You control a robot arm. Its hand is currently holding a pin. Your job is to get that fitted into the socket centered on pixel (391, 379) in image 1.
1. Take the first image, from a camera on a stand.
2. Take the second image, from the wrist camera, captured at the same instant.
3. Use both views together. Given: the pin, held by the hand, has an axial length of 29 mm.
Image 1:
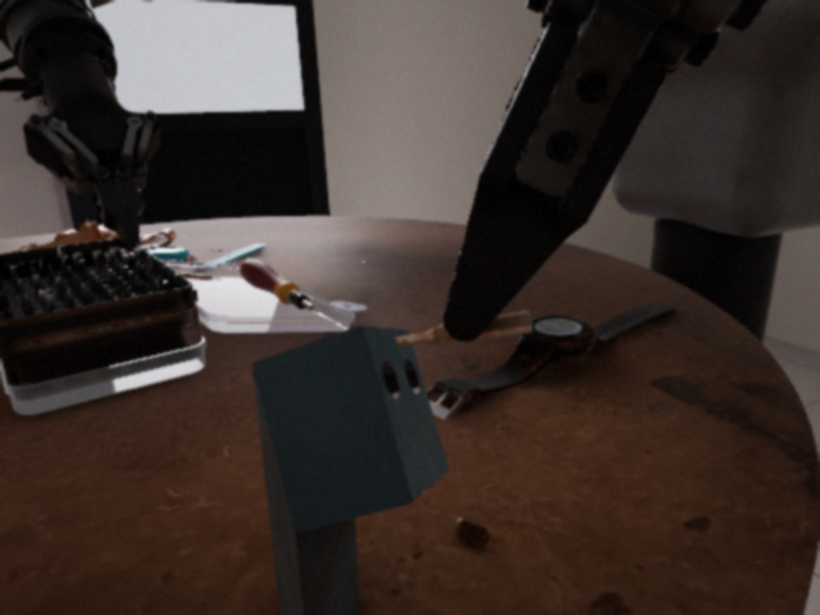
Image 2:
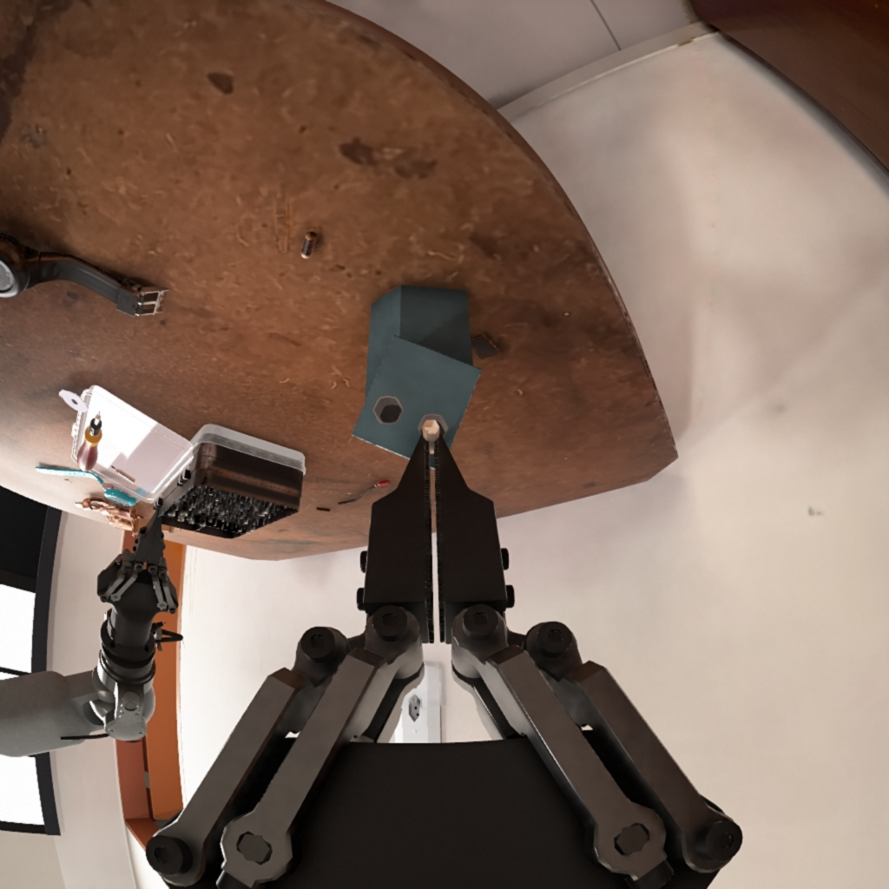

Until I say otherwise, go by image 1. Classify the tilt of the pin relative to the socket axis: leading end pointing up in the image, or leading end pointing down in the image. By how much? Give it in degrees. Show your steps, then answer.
Leading end at (396, 342)
20 mm back along its center line: (488, 327)
If it were straight, that would be at (484, 313)
The difference has a component of 14.8 px down in the image
At about 4.81 px/mm, that's 14.8 / 4.81 = 3.1 mm
Its back end leans asin(3.1 / 20) = 9° that way, so its leading end points up in the image
So: Up, 9°
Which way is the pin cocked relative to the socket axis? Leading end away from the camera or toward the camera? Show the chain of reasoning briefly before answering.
If it were straight, the pin would be seen about 73° from end-on
It's seen about 76° from end-on
Its back end leans 76 - 73 = 3° away from the camera, so its leading end points toward the camera
So: Toward
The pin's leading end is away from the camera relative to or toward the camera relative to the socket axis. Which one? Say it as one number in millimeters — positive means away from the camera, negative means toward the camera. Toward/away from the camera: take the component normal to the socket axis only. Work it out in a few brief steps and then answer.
Leading end at (396, 342), socket at (391, 379)
Gap along the axis ≈ 4.6 mm
Pushed straight in, it lands at (377, 348)
Its miss has a component of 3.1 px toward the camera
Scale that way ≈ 1.48 px/mm
Offset = 3.1 / 1.48 = 2.1 mm
So: -2.1
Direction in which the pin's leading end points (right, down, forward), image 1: [-0.96, 0.17, 0.20]
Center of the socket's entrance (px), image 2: (432, 428)
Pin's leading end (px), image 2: (432, 450)
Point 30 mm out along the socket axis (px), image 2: (433, 417)
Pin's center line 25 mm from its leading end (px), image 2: (431, 430)
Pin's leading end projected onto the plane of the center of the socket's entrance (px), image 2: (432, 451)
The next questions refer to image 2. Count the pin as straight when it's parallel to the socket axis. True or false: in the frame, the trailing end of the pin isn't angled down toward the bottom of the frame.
True
